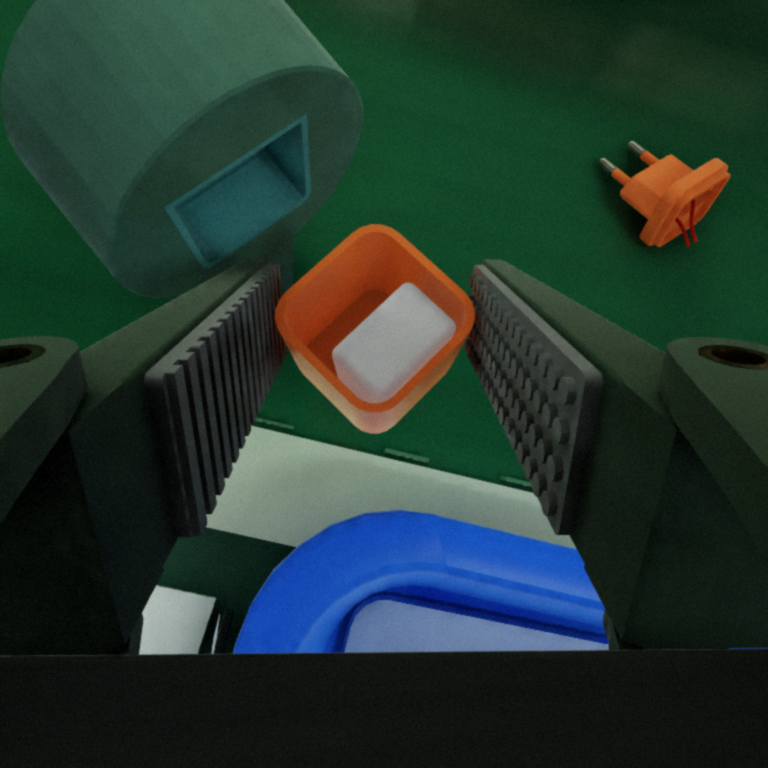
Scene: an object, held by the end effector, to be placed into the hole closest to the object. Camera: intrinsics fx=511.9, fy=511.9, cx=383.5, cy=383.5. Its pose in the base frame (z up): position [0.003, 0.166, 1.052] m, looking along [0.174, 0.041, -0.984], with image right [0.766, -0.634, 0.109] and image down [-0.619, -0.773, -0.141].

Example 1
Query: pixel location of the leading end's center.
(326,292)
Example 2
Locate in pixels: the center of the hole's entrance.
(250,201)
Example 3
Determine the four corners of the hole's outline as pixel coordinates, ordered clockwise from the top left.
(173,207), (301,122), (306,197), (208,265)
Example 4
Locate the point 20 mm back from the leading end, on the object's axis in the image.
(386,349)
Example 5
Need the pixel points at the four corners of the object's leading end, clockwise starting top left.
(270,305), (366,219), (368,283), (294,351)
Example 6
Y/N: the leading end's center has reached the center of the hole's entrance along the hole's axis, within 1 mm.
no
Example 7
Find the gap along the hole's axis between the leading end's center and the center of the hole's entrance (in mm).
30.5
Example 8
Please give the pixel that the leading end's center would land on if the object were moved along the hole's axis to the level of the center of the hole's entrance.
(246,195)
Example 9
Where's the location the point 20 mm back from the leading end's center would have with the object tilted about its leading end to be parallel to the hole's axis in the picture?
(379,357)
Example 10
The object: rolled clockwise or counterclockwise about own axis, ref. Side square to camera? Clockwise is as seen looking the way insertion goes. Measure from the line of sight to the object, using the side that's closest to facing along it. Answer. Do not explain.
clockwise
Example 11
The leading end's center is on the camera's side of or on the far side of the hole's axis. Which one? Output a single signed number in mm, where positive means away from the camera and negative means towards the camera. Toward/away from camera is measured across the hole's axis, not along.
-3.3
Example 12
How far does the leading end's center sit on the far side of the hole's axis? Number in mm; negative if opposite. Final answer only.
-3.3
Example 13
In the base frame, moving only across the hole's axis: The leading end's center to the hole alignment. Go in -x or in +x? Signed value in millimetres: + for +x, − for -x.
0.4
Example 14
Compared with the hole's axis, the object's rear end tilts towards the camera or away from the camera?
towards
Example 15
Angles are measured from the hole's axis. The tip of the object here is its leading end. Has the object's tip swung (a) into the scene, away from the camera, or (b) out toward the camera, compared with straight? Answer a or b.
a
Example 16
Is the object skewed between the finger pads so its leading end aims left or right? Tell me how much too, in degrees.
45.0° left
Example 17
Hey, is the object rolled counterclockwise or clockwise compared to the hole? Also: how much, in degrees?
0.4° counterclockwise
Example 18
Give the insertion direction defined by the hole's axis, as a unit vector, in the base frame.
[0.00, 1.00, 0.00]
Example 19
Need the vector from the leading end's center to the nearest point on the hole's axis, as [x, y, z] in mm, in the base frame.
[0.4, 0.0, -3.3]
